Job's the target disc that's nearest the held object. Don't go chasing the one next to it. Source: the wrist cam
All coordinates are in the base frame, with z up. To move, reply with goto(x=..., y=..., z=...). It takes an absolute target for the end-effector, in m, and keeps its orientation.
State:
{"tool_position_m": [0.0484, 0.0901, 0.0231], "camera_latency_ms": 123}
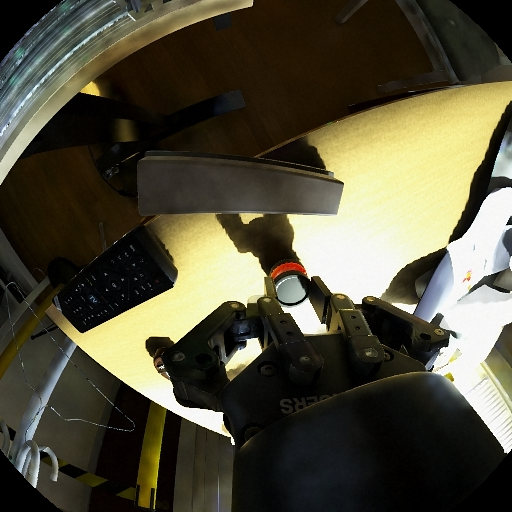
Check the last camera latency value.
123 ms
